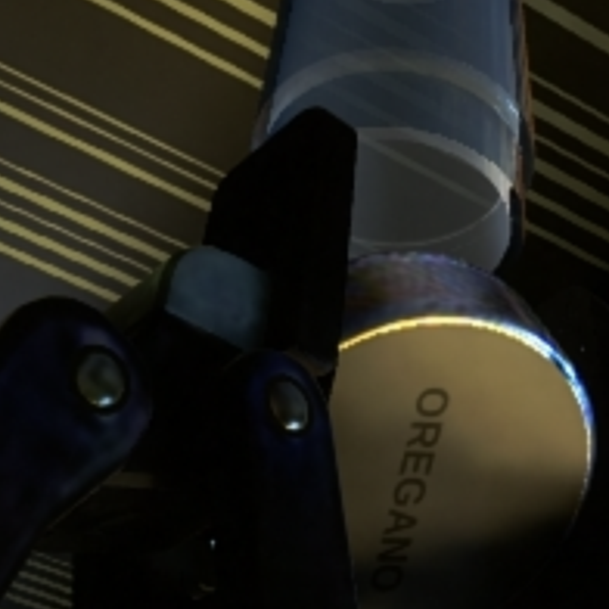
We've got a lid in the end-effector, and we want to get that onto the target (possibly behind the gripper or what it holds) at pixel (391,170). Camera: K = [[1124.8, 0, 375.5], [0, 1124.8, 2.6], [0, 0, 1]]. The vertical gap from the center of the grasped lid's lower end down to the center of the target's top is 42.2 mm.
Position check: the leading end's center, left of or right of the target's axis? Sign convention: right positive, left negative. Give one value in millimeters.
0.5

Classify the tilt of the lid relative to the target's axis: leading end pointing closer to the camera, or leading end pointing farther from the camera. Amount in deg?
21 degrees farther

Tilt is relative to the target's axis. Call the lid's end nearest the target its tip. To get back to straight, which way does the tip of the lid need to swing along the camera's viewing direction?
Toward the camera

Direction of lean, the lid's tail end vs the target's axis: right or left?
right

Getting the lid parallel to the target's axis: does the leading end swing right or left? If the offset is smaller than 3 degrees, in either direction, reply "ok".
right

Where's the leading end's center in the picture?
(381, 416)

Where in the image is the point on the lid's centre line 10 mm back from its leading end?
(404, 469)

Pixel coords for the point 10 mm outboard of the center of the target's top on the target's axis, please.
(388, 218)

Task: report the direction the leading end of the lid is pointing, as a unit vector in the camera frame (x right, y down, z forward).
[-0.26, -0.26, 0.93]

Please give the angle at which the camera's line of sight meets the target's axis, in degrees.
44

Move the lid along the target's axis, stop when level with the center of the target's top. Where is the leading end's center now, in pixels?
(394, 170)
